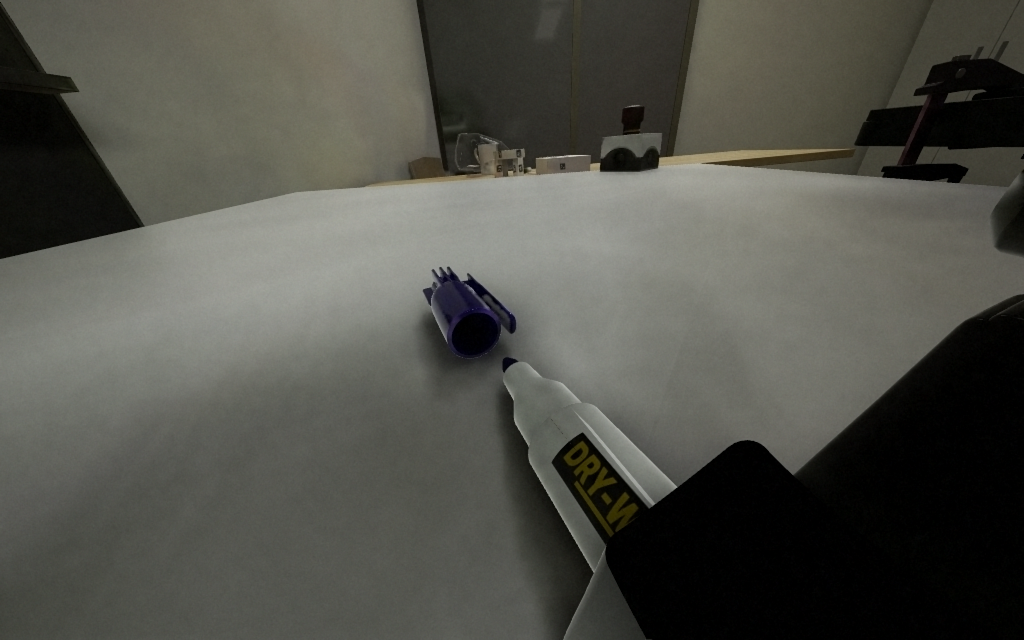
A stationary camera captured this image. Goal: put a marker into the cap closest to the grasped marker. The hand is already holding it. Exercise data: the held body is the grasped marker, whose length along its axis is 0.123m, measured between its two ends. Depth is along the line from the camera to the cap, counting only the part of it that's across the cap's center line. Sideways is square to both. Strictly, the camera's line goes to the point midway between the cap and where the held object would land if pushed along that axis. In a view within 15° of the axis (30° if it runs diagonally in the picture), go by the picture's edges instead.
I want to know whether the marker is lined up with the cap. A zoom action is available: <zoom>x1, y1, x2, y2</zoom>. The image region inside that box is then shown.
<zoom>400, 250, 590, 440</zoom>
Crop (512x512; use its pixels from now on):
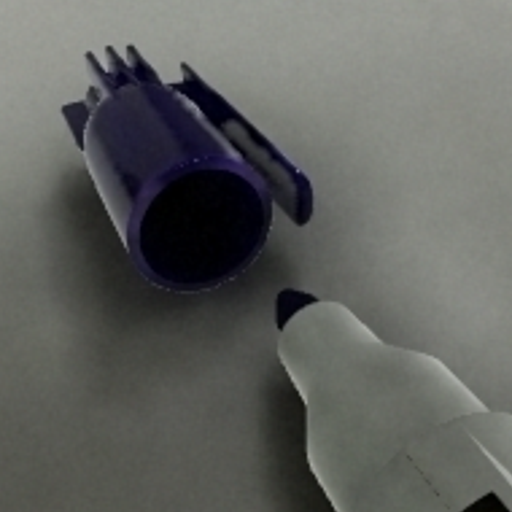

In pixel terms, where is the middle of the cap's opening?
x=203, y=228

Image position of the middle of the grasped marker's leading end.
x=283, y=295

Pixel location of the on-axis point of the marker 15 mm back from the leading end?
x=356, y=388

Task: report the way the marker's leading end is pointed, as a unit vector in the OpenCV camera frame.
[-0.39, -0.38, 0.84]

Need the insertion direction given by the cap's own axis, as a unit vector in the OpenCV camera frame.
[-0.41, -0.43, 0.80]

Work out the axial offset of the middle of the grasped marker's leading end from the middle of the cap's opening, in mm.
11.2

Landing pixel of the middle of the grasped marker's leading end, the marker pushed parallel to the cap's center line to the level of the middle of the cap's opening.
x=241, y=238

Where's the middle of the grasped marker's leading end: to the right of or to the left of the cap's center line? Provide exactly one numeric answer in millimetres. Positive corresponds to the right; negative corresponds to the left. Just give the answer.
+2.6

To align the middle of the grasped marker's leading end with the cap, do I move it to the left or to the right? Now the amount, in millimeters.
2.6 mm left

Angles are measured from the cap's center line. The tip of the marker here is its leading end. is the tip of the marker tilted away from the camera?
yes

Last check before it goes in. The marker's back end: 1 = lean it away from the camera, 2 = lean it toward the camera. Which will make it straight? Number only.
1

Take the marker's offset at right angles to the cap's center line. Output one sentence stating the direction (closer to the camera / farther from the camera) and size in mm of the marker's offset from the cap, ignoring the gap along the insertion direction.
The marker is 3.8 mm farther from the camera.

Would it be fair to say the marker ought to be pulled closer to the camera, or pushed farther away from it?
pulled
